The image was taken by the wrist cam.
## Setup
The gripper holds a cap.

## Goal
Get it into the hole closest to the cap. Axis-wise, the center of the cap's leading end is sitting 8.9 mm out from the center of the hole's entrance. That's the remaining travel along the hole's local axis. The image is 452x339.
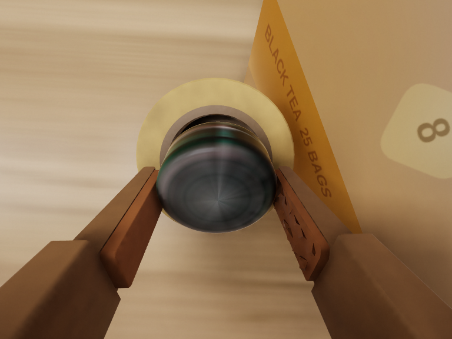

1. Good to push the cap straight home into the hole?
Not yet. Swing the cap's tail end 19.7° up in the image, pivoting on its leading end. Then guide it straight in.

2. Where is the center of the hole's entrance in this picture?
[216, 164]

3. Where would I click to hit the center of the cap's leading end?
[218, 171]

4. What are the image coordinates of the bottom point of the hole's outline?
[217, 208]

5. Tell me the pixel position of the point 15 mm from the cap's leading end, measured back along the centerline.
[218, 197]

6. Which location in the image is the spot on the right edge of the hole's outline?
[264, 164]

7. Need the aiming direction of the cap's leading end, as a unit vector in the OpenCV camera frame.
[-0.04, -0.57, 0.82]

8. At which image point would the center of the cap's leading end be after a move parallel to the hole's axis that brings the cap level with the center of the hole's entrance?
[218, 165]
